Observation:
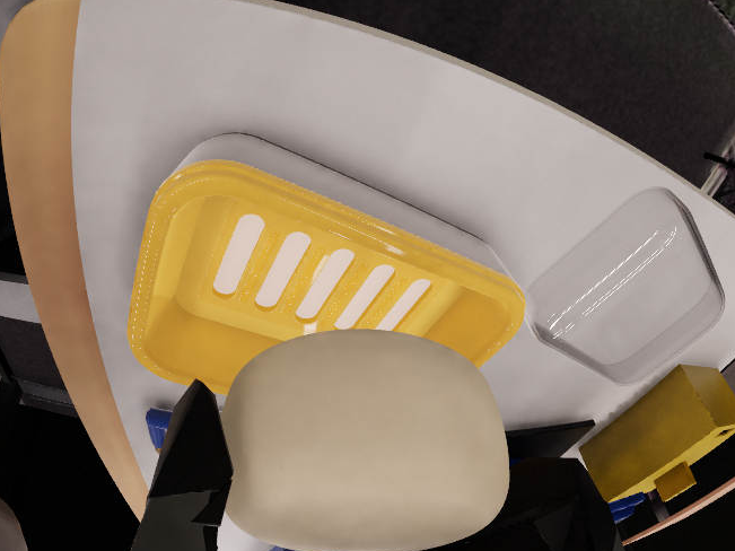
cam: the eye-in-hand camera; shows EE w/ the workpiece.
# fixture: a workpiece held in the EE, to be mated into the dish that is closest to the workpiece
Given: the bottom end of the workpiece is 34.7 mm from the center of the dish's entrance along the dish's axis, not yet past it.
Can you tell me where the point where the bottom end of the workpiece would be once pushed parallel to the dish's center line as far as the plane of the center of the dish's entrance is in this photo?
[348, 309]
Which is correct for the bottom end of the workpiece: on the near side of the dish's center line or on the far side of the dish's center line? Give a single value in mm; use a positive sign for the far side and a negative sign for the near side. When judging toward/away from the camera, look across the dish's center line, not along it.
-15.6
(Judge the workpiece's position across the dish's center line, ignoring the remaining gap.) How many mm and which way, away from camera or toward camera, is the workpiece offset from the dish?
15.6 mm toward the camera.
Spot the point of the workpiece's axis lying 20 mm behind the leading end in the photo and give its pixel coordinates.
[362, 480]
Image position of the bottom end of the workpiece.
[360, 407]
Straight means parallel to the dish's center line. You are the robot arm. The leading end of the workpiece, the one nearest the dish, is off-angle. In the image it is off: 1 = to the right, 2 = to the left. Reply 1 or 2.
1
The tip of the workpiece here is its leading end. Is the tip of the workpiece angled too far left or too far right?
Too far right
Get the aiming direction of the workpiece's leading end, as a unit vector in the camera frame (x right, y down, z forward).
[-0.10, -0.67, 0.73]
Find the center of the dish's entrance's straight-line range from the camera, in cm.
14.1 cm
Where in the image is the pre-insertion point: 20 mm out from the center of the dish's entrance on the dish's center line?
[329, 394]
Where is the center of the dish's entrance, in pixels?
[325, 343]
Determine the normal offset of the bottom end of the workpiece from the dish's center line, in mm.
17.6 mm
